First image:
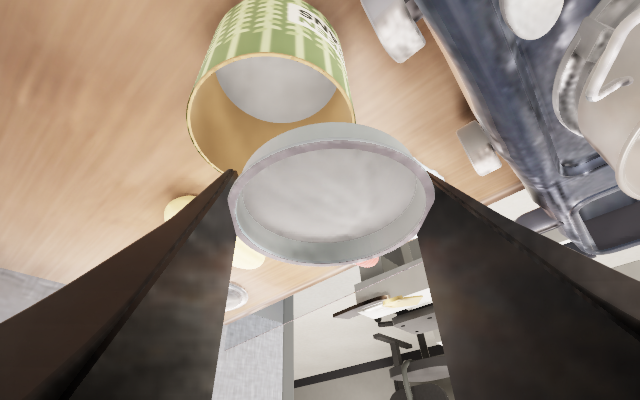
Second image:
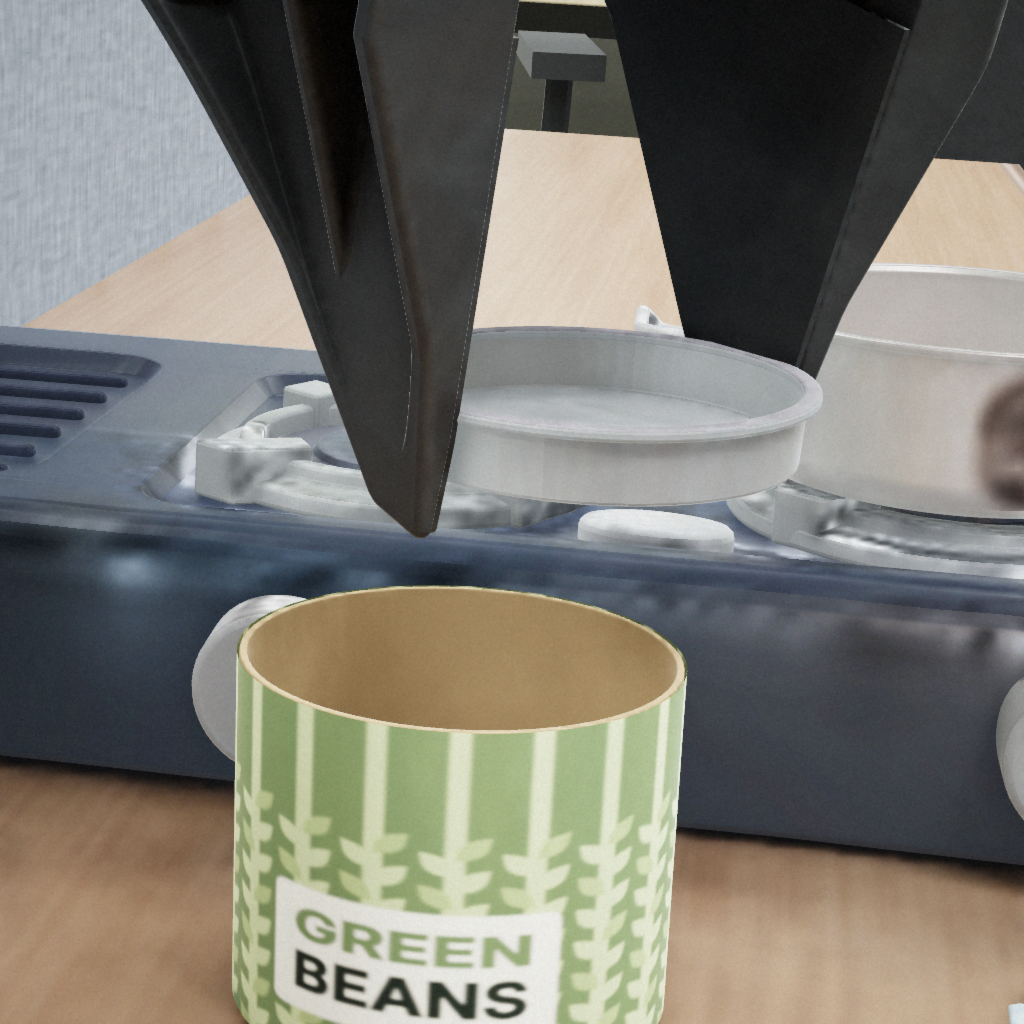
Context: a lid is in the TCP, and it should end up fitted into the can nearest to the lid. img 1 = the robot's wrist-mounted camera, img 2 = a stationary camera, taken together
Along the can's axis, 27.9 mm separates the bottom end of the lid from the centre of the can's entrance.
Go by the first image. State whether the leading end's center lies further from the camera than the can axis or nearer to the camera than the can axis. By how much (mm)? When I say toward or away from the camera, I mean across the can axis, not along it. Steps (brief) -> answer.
The first image: leading end at [329, 193], can at [273, 134]
The second image: leading end at [590, 449], can at [462, 653]
Let g be the gap along the axis, d the offset away from the first image's camera, and s the offset to the right in the first image
s ≈ 19.2 mm
In the first image it looks 17.6 mm out along the axis: 0.62 g + 0.78 d - 0.1 s = 17.6
In the second image it looks 29.7 mm out along the axis: 0.95 g - 0.25 d + 0.21 s = 29.7
Solving: g = 27.8 mm, d = 2.9 mm
Answer: 2.9 mm further
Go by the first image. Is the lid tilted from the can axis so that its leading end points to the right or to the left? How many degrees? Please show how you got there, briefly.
Leading end at [329, 193]
10 mm back along its center line: [331, 217]
If it were straight, that would be at [331, 217]
The difference has a component of 0.3 px to the left
At about 3.15 px/mm, that's 0.3 / 3.15 = 0.1 mm
Its back end leans asin(0.1 / 10) = 1° that way, so its leading end points to the right
Answer: 1 degree right
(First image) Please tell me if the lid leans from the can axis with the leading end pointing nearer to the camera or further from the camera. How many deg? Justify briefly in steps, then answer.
If it were straight, the lid would be seen about 49° from end-on
It's seen about 50° from end-on
Its back end leans 50 - 49 = 1° further from the camera, so its leading end points nearer to the camera
Answer: 1 degree nearer
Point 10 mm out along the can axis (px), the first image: [272, 152]
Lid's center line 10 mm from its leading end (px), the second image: [595, 380]
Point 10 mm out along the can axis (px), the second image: [466, 585]
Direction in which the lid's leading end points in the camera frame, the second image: [-0.05, 0.96, 0.28]
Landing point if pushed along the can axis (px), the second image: [578, 636]
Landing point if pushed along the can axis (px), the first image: [323, 139]
